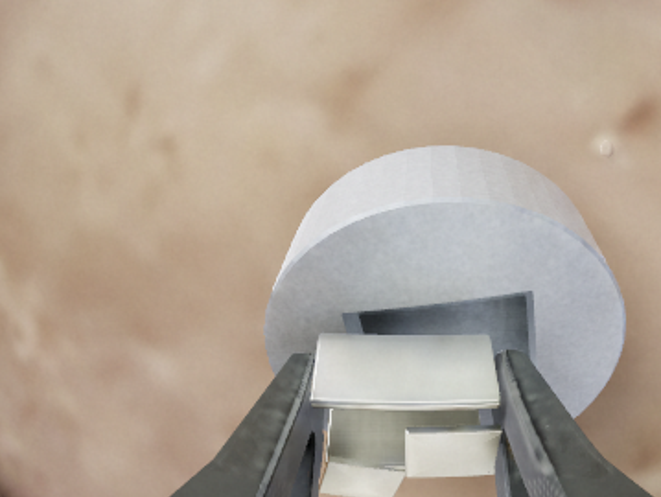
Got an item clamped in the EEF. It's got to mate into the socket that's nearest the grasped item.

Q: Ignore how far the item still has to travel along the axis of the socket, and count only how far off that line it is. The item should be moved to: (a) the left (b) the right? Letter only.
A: b
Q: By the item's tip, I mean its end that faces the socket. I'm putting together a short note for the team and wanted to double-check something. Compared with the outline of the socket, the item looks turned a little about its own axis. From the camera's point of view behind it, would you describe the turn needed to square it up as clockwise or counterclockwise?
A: Counterclockwise
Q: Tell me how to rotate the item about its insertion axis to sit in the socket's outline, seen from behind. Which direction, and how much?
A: Counterclockwise, 10 degrees
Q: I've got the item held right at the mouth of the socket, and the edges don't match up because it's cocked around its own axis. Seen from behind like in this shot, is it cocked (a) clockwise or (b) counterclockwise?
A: a
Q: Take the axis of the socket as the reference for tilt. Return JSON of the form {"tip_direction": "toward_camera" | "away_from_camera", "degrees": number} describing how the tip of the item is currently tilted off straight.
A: {"tip_direction": "toward_camera", "degrees": 8}
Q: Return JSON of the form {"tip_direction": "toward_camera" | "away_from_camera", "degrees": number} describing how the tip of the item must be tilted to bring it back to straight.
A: {"tip_direction": "away_from_camera", "degrees": 8}
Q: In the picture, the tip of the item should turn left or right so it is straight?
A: right
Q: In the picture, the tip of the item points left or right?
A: left
